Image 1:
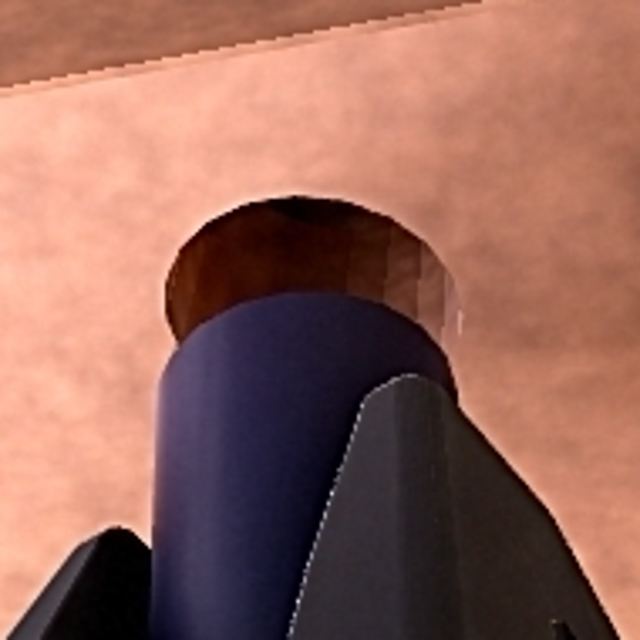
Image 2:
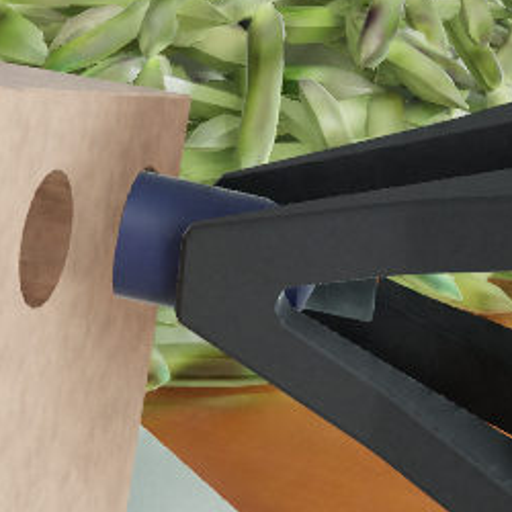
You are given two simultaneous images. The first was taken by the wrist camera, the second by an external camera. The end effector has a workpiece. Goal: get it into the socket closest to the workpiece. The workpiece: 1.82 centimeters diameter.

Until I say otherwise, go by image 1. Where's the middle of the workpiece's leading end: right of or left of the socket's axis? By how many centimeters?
0.0 cm

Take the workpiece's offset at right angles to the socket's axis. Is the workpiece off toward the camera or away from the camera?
toward the camera

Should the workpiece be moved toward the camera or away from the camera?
away from the camera
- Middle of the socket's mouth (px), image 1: [312, 314]
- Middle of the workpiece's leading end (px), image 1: [306, 404]
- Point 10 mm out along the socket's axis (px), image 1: [295, 421]
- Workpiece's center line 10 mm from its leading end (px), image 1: [314, 533]
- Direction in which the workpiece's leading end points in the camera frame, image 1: [-0.06, -0.59, 0.81]
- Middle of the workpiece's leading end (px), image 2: [129, 233]
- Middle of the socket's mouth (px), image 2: [46, 239]
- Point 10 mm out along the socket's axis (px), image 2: [112, 251]
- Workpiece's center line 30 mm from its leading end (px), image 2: [335, 277]
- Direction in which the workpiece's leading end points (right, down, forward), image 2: [-0.98, -0.21, 0.06]
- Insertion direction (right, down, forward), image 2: [-0.96, -0.18, 0.20]
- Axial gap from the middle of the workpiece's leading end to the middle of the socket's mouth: 1.2 cm
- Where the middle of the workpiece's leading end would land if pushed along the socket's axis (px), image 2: [53, 219]
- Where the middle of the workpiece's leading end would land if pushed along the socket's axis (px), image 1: [324, 279]
